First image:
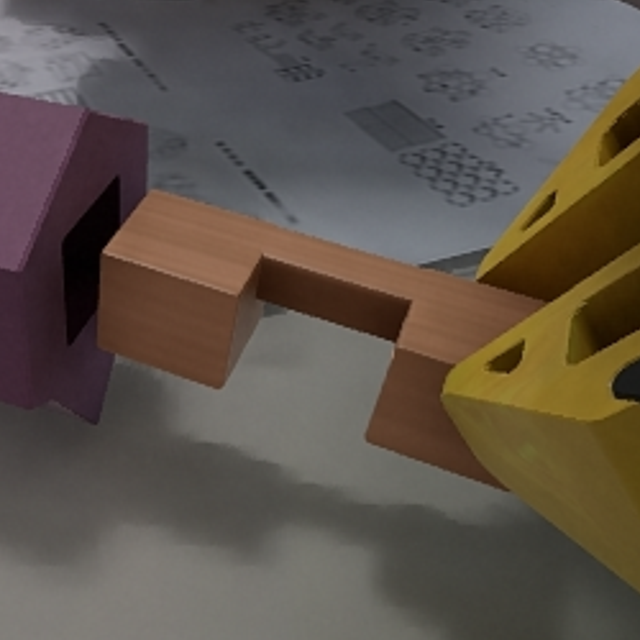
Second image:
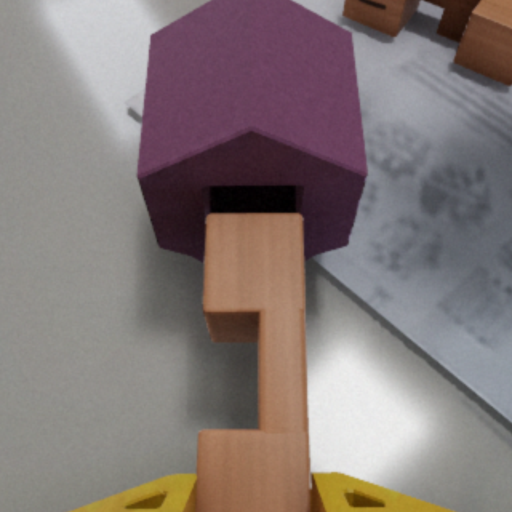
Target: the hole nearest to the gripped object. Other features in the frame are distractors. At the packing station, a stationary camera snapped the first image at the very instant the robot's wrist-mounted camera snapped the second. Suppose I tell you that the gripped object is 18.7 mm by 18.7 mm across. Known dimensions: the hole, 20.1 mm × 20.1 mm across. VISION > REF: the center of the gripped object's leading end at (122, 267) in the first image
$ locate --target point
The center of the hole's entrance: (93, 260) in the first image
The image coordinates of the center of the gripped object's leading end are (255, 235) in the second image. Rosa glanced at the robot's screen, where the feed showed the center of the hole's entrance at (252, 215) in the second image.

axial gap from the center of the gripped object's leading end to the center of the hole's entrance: 4.7 mm
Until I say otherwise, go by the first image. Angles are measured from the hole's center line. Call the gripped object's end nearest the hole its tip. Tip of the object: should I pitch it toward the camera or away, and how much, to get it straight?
Away, 2°
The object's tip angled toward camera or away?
toward
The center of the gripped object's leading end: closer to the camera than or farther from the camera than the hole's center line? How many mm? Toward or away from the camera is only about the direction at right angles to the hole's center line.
farther, 0.5 mm
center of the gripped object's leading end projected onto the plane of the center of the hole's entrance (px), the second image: (254, 216)
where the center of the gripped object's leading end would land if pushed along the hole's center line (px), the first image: (94, 260)
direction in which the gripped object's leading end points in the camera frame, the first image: [-0.90, -0.32, 0.31]
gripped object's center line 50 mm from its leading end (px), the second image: (253, 486)
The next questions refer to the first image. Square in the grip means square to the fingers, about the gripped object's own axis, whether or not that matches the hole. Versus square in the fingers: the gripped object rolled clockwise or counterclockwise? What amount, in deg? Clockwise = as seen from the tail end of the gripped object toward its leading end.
0°
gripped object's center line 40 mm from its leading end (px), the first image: (383, 351)
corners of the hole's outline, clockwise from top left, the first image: (119, 172), (120, 277), (67, 349), (61, 241)
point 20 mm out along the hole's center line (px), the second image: (253, 301)
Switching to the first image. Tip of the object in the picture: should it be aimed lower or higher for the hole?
lower
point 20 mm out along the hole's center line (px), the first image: (217, 291)
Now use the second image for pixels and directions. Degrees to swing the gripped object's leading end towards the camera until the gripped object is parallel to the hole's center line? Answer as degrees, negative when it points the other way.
-4
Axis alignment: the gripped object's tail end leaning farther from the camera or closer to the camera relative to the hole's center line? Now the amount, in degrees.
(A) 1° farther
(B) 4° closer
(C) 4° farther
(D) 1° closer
C
